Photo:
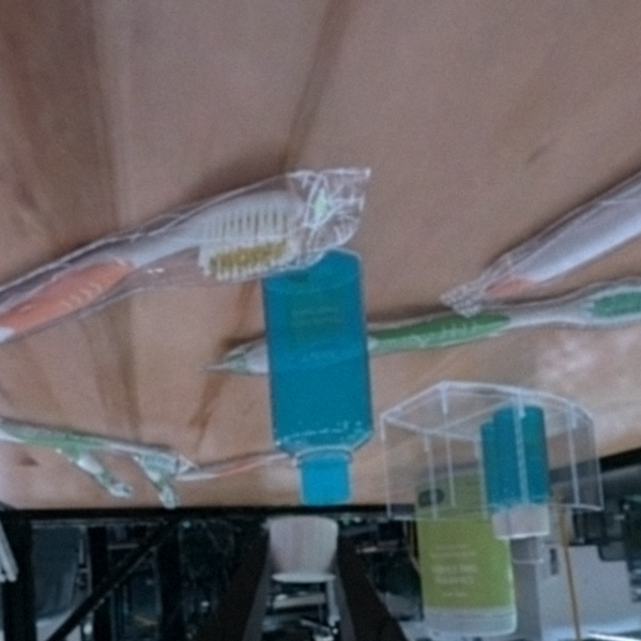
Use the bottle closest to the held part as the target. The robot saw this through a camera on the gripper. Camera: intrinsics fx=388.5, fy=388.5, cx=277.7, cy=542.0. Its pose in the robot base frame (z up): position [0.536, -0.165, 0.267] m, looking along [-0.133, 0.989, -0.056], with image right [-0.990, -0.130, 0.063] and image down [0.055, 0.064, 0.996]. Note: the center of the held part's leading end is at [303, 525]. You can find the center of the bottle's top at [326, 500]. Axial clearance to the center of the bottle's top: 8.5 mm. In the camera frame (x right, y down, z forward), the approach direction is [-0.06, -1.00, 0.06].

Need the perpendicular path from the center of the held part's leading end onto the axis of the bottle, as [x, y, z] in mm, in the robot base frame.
[-9.2, 0.8, 0.0]
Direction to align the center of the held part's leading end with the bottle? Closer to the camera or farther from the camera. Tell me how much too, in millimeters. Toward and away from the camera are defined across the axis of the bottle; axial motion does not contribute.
Hard to tell from this view: probably between 3 mm closer and 7 mm farther. I'd look again from closer, or from another side.
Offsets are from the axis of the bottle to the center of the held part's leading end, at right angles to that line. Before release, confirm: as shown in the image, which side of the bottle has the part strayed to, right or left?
Left
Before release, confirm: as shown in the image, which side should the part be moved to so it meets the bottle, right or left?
Right
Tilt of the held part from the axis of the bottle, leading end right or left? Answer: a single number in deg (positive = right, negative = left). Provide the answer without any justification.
3
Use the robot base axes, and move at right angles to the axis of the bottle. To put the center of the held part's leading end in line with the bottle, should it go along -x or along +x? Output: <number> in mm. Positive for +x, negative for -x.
-9
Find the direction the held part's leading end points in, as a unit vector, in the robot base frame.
[-0.09, 0.15, -0.98]
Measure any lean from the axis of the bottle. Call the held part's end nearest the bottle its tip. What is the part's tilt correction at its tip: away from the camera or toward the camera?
The tip needs 10° toward the camera.
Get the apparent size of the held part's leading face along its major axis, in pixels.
66 px
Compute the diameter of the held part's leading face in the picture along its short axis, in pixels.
17 px
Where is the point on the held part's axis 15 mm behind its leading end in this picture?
[303, 568]
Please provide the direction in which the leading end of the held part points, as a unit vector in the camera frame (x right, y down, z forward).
[0.01, -0.98, 0.22]
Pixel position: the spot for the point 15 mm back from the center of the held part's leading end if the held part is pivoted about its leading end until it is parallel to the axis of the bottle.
[306, 568]
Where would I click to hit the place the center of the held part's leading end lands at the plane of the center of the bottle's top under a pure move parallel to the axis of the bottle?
[301, 501]
